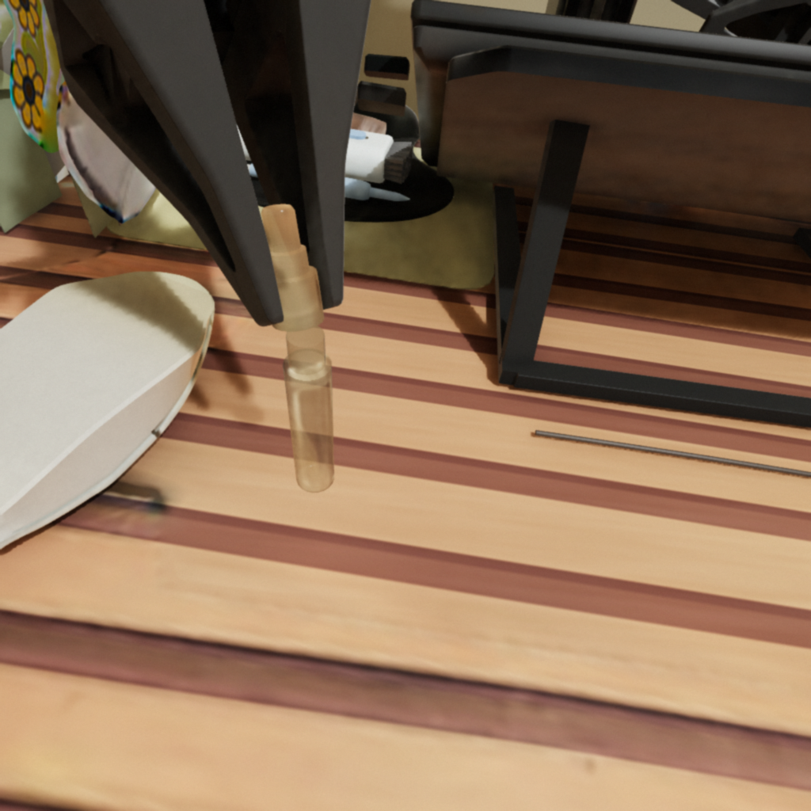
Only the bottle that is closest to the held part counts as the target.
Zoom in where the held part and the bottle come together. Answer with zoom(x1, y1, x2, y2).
zoom(210, 160, 400, 350)
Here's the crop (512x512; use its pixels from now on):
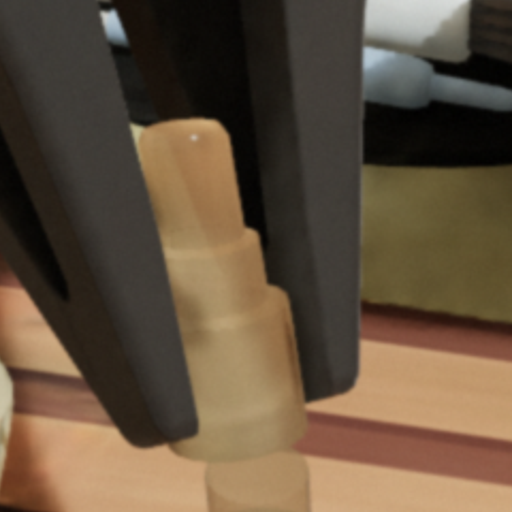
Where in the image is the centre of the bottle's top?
(257, 471)
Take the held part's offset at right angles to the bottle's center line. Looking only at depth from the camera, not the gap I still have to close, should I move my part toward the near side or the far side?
Toward the near side.
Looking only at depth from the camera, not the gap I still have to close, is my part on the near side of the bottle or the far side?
It's on the far side.
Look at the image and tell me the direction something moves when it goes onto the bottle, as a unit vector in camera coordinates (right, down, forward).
[-0.09, 0.68, 0.73]
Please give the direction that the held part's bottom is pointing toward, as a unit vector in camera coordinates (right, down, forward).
[0.05, 0.83, 0.55]
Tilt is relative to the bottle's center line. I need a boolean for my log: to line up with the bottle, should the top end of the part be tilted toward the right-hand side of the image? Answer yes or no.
yes
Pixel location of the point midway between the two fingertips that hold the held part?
(246, 423)
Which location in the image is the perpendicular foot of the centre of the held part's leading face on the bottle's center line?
(255, 436)
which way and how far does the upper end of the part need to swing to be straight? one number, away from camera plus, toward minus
-15°
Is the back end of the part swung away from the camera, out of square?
Yes
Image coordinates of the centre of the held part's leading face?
(238, 432)
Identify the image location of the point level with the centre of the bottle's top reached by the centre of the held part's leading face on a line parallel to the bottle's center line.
(240, 467)
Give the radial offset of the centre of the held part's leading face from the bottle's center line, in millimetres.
1.8
